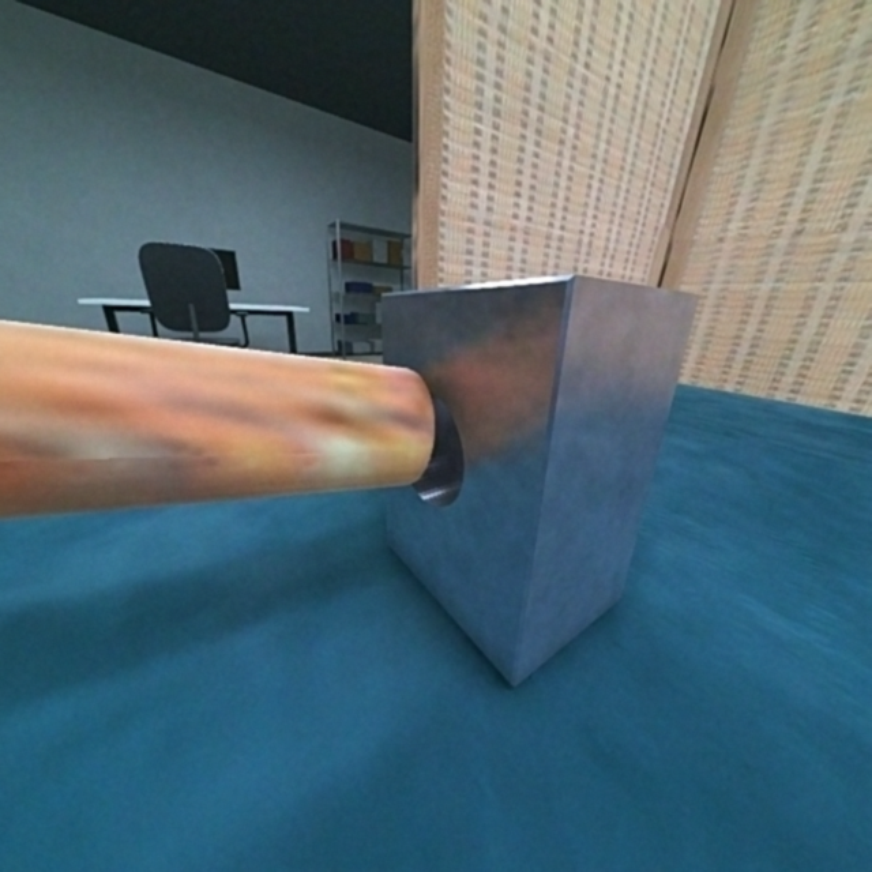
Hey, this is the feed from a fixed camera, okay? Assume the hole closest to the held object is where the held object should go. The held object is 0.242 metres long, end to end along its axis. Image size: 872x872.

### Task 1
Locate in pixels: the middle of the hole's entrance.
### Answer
[426, 450]

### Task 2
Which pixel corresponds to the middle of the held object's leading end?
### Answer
[406, 427]

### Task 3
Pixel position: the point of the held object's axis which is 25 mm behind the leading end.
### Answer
[287, 425]

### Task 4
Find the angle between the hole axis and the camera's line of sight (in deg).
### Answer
59°

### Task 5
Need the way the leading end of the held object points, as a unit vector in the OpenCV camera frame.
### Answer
[0.84, 0.00, 0.54]

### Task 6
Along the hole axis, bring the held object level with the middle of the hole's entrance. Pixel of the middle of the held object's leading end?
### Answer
[422, 424]

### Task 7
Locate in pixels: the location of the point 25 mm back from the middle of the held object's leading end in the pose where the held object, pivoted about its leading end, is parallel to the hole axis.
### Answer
[289, 448]

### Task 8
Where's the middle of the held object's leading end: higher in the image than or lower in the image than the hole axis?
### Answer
Higher

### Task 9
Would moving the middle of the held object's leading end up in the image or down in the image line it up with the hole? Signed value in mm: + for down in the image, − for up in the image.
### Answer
5.9

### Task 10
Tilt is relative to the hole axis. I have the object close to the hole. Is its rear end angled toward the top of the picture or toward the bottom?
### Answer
Top

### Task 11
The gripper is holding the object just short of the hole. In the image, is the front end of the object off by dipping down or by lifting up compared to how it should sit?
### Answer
down

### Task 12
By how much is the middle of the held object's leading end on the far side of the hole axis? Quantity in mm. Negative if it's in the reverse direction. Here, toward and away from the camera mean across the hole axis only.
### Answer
-0.7

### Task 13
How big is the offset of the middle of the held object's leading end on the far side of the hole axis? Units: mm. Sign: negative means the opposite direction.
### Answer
-0.7
